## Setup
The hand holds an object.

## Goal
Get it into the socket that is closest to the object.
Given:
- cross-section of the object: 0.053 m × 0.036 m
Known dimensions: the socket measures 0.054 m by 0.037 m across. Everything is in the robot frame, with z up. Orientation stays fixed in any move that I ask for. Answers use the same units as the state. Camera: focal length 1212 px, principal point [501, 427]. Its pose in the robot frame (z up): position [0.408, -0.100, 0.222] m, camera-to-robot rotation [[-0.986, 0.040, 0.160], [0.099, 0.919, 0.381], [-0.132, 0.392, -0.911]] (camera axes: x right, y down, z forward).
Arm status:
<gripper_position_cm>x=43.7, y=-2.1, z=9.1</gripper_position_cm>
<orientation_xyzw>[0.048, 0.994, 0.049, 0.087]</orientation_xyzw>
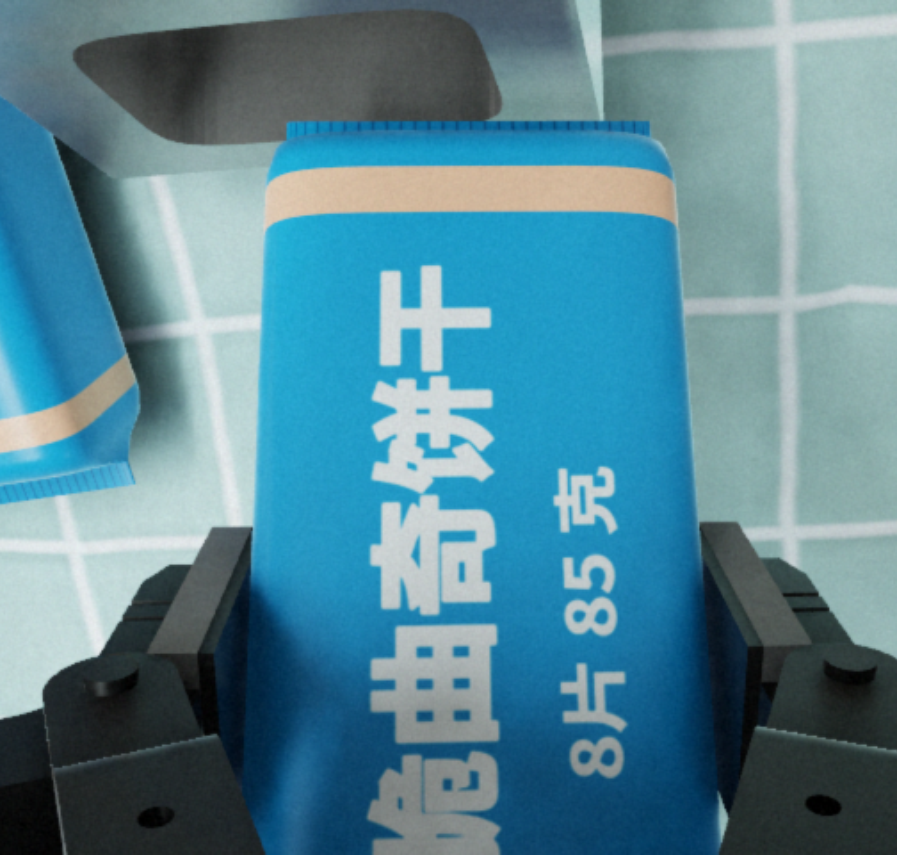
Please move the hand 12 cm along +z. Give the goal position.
x=43.7, y=-2.1, z=21.1
